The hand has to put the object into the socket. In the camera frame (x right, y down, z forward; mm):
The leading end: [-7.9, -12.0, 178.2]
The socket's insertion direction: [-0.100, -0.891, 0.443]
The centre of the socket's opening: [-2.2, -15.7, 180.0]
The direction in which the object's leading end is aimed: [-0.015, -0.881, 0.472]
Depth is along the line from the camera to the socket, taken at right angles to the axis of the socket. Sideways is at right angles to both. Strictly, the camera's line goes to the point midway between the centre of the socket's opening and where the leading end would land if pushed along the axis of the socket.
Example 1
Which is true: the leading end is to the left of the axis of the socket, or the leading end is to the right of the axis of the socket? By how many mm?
6.1 mm left
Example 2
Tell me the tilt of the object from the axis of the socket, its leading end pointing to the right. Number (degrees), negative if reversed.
5
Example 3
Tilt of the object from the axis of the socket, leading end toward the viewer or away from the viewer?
Away
